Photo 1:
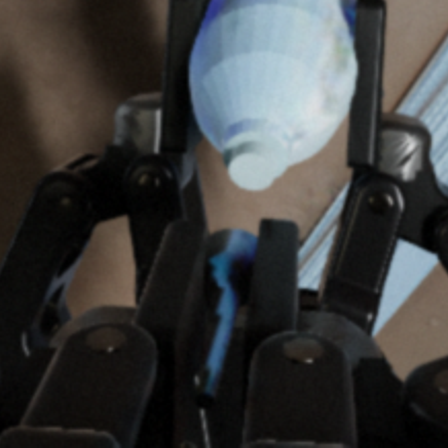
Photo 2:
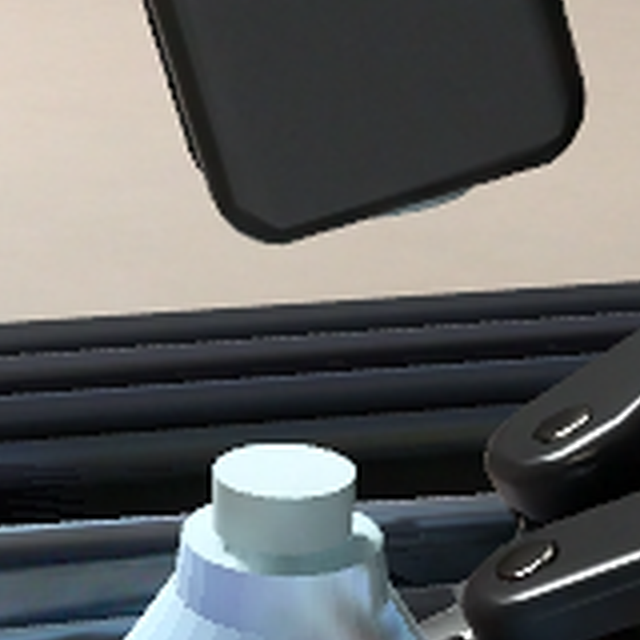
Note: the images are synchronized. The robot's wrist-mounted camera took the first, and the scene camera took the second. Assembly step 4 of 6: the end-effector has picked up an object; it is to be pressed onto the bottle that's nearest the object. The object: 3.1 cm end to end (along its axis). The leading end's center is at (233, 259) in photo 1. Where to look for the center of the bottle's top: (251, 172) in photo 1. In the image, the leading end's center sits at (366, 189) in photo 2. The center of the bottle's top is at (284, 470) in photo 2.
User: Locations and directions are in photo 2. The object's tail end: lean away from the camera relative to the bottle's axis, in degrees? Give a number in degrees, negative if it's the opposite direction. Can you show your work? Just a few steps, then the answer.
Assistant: If it were straight, the object would be seen about 73° from end-on
It's seen about 74° from end-on
Its tail end leans 74 - 73 = 1° away from the camera, so its leading end points towards the camera
Answer: 1

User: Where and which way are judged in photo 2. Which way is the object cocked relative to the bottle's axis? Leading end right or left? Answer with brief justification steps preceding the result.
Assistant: Leading end at (366, 189)
10 mm back along its center line: (351, 26)
If it were straight, that would be at (374, 25)
The difference has a component of 23.0 px left
At about 17.02 px/mm, that's 23.0 / 17.02 = 1.4 mm
Its tail end leans asin(1.4 / 10) = 8° that way, so its leading end points right
Answer: Right

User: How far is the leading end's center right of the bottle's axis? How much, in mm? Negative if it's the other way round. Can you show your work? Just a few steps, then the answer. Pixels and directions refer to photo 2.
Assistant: Leading end at (366, 189), bottle at (284, 470)
Gap along the axis ≈ 18.5 mm
Pushed straight on, it lands at (354, 473)
Its miss has a component of 69.9 px right
Scale that way ≈ 15.92 px/mm
Offset = 69.9 / 15.92 = 4.4 mm
Answer: 4.4

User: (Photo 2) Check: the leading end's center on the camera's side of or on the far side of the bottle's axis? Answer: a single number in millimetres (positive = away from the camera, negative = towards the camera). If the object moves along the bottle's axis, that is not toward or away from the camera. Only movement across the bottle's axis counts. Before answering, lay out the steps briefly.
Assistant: Photo 2: leading end at (366, 189), bottle at (284, 470)
Photo 1: leading end at (233, 259), bottle at (251, 172)
Let g be the gap along the axis, d the offset away from photo 2's camera, and s the offset to the right in photo 2
s ≈ 4.4 mm
In photo 2 it looks 17.0 mm out along the axis: 0.93 g + 0.38 d - 0.01 s = 17.0
In photo 1 it looks 0.2 mm across the axis (right is positive): 1.0 d + 0.08 s = 0.2
Solving: g = 18.4 mm, d = -0.2 mm
Answer: -0.2
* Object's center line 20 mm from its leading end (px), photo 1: (215, 341)
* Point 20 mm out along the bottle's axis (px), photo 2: (294, 162)
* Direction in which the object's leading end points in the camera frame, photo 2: [0.11, 0.92, 0.37]
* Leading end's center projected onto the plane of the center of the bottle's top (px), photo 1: (249, 189)

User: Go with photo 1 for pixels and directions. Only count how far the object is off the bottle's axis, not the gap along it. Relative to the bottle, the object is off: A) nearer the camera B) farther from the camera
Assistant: B

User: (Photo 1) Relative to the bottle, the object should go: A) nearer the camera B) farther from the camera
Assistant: A
